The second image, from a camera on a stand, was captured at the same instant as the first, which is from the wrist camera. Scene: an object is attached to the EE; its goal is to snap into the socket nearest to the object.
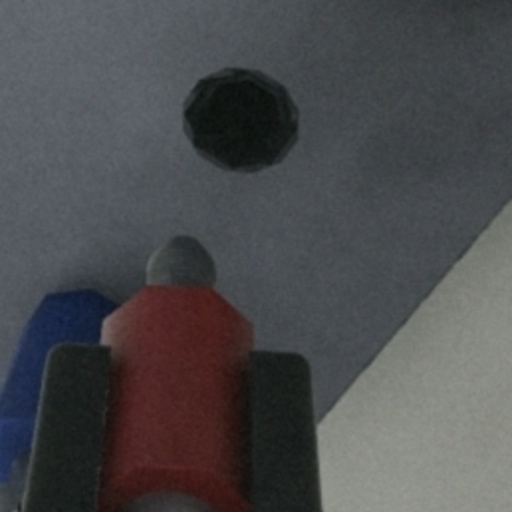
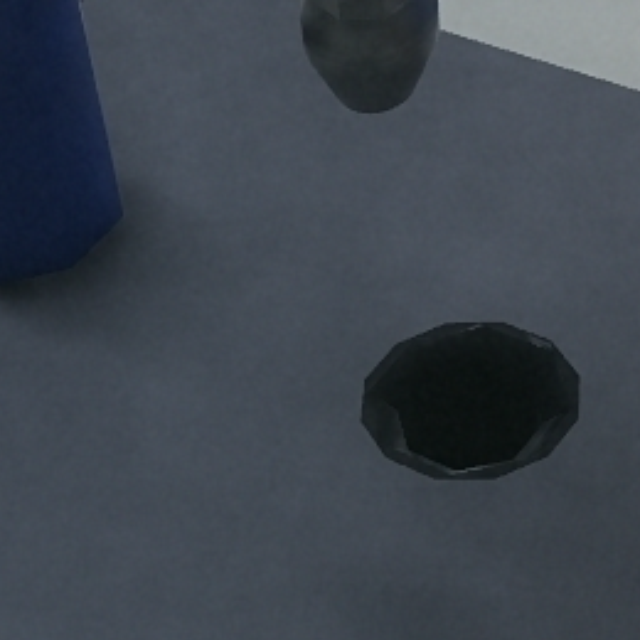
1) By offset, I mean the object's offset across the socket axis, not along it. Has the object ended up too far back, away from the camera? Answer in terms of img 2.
Yes
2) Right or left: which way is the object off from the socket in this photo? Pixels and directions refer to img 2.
It's off to the left.
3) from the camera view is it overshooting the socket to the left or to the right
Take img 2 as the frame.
to the left
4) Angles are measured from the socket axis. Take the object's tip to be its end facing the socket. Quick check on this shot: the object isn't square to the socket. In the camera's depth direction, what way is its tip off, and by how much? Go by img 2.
Away from the camera, 7°
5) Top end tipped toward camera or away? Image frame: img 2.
toward
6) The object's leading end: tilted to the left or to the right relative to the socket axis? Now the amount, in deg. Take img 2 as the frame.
2° right
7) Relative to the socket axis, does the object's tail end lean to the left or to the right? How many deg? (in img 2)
2° left
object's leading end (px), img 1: (183, 251)
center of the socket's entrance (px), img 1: (240, 121)
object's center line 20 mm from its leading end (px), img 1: (177, 357)
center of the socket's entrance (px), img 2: (469, 398)
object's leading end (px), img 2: (376, 85)
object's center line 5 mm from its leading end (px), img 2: (369, 20)
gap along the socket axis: 23.1 mm
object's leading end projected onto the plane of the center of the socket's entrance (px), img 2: (392, 361)
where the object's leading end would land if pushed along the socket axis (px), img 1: (210, 156)
